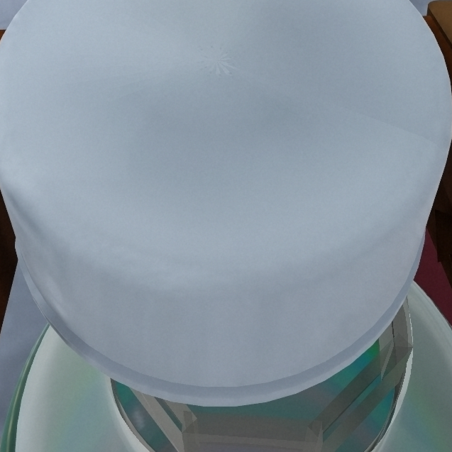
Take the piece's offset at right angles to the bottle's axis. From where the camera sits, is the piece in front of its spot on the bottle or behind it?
behind

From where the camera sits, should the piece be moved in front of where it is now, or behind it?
in front

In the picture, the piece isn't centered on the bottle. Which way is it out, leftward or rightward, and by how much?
Leftward, 3.0 mm

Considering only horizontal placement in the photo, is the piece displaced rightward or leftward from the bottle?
It's displaced leftward.

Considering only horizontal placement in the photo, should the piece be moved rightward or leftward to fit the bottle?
It should be moved rightward.
